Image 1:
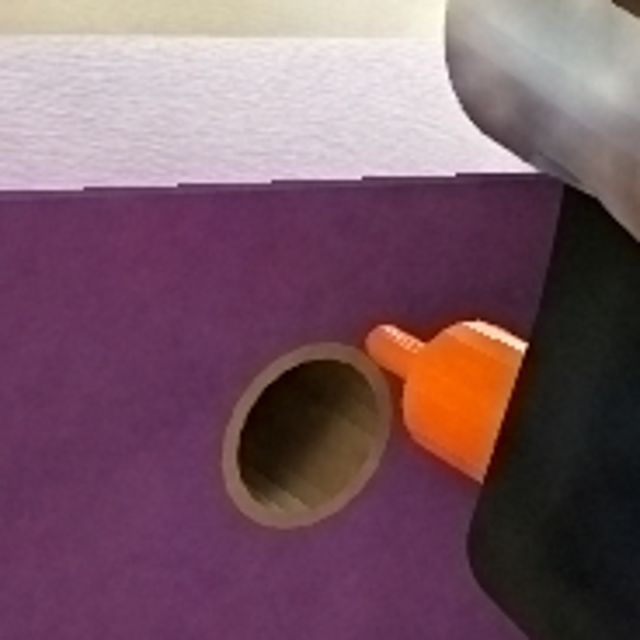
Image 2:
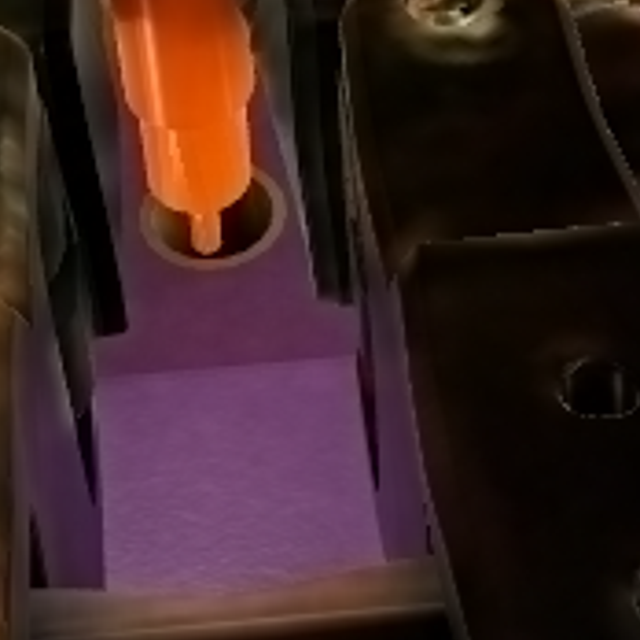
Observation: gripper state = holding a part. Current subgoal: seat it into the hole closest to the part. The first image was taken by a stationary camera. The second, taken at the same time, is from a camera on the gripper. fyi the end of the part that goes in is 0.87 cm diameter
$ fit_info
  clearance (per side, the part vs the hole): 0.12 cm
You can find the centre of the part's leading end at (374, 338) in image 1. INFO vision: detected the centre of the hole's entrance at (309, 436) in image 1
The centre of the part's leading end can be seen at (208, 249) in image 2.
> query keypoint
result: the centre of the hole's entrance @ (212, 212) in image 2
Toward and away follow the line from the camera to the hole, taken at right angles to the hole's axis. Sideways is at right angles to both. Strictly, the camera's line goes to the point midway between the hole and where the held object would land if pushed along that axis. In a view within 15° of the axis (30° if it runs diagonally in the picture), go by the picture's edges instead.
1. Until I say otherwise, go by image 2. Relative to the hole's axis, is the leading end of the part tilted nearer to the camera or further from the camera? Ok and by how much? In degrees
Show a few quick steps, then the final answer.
If it were straight, the part would be seen about 42° from end-on
It's seen about 41° from end-on
Its back end leans 42 - 41 = 1° nearer to the camera, so its leading end points further from the camera
Answer: further, 1°
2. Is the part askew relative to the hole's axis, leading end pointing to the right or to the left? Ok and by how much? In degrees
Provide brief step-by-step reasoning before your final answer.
Leading end at (208, 249)
20 mm back along its center line: (184, 83)
If it were straight, that would be at (182, 80)
The difference has a component of 1.1 px to the right
At about 12.59 px/mm, that's 1.1 / 12.59 = 0.1 mm
Its back end leans asin(0.1 / 20) = 0° that way
Answer: 0°
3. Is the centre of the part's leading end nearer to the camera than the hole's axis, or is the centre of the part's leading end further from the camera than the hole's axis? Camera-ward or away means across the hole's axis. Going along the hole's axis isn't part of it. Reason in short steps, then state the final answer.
Image 2: leading end at (208, 249), hole at (212, 212)
Image 1: leading end at (374, 338), hole at (309, 436)
Let g be the gap along the axis, d the offset away from image 2's camera, and s the offset to the right in image 2
s ≈ -0.8 mm
In image 2 it looks -3.0 mm out along the axis: 0.68 g + 0.74 d = -3.0
In image 1 it looks -7.6 mm across the axis (down is positive): 0.81 d + 0.59 s = -7.6
Solving: g = 5.2 mm, d = -8.8 mm
Answer: nearer
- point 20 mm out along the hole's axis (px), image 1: (490, 556)
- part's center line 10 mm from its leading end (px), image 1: (467, 390)
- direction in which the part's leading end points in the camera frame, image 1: [-0.60, -0.33, 0.73]
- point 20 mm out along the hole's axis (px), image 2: (189, 52)
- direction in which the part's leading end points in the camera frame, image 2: [0.15, 0.76, 0.63]
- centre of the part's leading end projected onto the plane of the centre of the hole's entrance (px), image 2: (214, 287)
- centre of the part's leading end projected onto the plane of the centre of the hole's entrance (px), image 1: (330, 312)
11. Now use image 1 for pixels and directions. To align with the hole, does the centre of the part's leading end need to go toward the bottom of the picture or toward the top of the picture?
down
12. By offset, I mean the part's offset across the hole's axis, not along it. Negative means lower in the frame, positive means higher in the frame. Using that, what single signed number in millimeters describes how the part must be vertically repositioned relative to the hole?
-7.7 mm
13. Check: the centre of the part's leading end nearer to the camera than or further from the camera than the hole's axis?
nearer
